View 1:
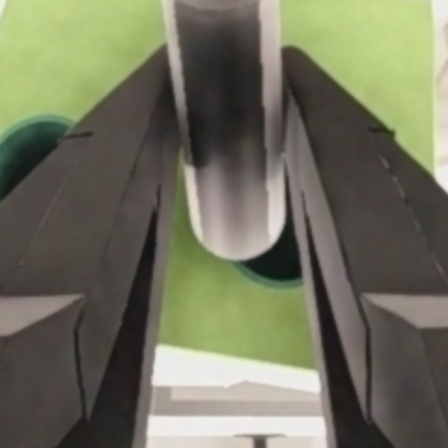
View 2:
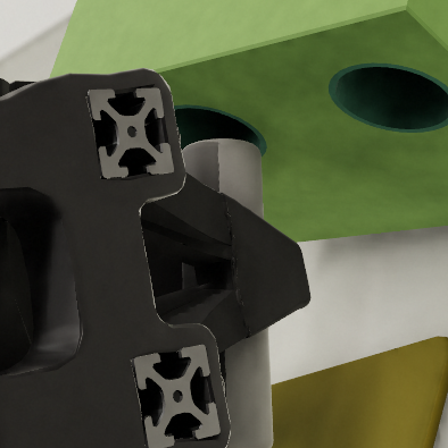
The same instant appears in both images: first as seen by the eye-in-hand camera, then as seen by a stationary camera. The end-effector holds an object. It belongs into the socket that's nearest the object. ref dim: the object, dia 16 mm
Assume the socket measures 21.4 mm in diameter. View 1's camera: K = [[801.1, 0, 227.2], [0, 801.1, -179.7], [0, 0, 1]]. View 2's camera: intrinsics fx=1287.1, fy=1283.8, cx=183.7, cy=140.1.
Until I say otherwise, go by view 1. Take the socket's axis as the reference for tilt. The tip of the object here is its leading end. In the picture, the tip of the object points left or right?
right

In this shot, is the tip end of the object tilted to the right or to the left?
It's tilted to the right.

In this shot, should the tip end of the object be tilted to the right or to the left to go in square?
It should be tilted to the left.

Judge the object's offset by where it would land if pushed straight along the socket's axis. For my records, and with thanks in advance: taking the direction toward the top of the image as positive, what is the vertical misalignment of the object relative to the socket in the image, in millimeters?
-1.9 mm

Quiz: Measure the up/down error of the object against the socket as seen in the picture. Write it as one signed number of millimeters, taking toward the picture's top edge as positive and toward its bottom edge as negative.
-1.9 mm

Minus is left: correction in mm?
7.7 mm

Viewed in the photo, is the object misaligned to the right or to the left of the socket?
Left

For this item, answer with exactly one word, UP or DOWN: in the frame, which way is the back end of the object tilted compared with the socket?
UP
